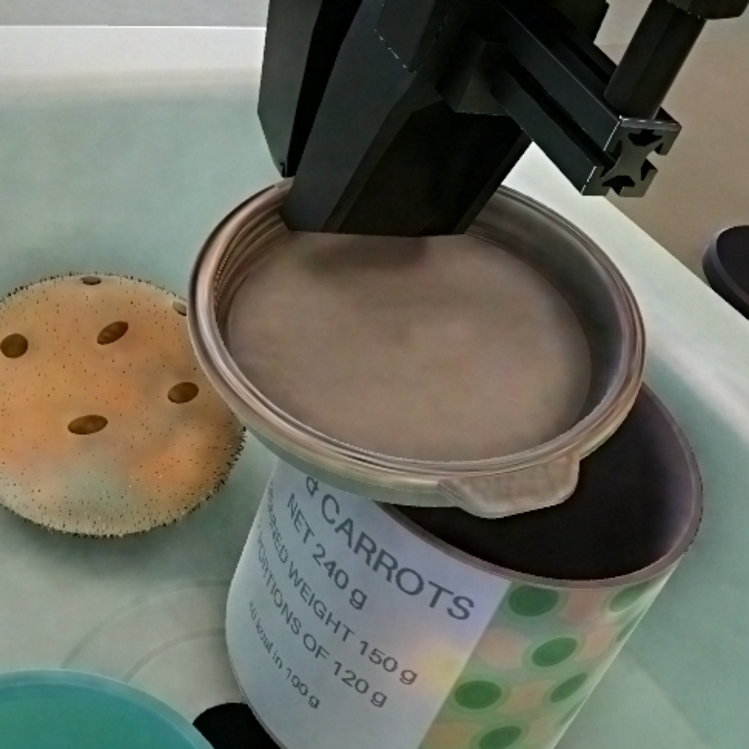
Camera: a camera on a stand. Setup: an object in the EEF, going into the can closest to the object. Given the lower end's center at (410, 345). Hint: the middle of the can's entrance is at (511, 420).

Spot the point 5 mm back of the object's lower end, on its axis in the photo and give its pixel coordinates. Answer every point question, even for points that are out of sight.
(415, 320)

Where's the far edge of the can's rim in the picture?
(548, 322)

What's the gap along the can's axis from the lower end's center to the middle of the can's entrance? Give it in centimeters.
0.88 cm

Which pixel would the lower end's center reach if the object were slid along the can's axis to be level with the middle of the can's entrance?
(392, 388)

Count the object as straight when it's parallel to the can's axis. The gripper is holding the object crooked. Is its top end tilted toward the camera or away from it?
toward

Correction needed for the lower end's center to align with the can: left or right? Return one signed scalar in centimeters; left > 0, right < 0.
-1.82

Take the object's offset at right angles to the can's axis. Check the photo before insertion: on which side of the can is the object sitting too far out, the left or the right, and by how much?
The left, 18.2 mm

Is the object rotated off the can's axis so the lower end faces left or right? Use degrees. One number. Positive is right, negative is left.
8

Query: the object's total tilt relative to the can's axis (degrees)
12
